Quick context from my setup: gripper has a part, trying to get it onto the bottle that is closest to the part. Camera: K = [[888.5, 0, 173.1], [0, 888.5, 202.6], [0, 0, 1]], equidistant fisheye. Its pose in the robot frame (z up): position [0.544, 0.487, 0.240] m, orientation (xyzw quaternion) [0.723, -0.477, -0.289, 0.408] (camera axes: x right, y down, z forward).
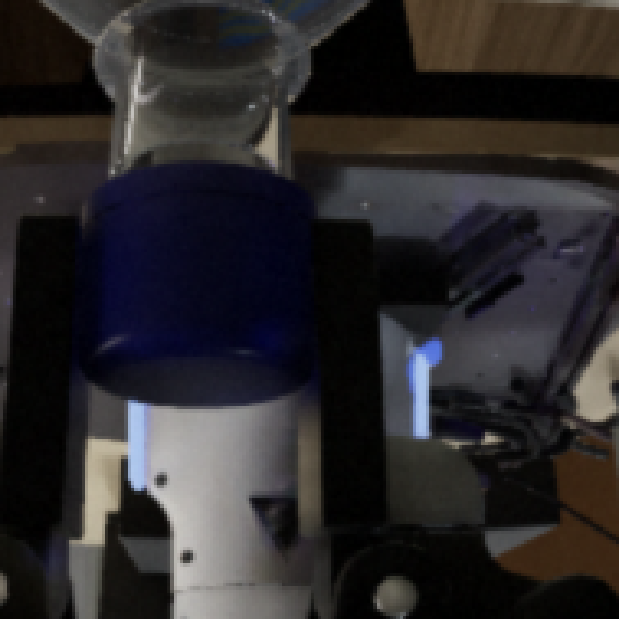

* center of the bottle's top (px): (200, 186)
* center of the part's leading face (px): (200, 218)
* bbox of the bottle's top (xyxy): [109, 134, 293, 230]
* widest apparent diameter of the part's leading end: 236 px
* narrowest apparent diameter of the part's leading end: 105 px
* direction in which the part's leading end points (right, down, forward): [0.02, -0.89, 0.46]
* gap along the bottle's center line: 6.8 mm
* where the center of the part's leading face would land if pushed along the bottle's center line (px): (200, 173)
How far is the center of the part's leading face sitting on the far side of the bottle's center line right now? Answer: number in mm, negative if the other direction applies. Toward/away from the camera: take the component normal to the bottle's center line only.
-3.4
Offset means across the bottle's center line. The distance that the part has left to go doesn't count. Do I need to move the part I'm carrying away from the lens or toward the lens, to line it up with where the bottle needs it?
I need to move it away from the lens.
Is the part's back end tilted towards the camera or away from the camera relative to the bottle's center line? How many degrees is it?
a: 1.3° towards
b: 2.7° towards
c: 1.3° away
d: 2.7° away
d
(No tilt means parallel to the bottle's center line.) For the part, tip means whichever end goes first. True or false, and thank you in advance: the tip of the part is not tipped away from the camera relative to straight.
True
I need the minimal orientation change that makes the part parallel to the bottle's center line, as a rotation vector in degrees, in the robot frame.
[-2, 2, 0]
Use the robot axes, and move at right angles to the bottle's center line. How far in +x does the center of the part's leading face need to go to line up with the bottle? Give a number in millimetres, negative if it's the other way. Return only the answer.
-3.1
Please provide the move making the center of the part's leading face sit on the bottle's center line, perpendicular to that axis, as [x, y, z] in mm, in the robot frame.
[-3.1, -1.4, 0.0]
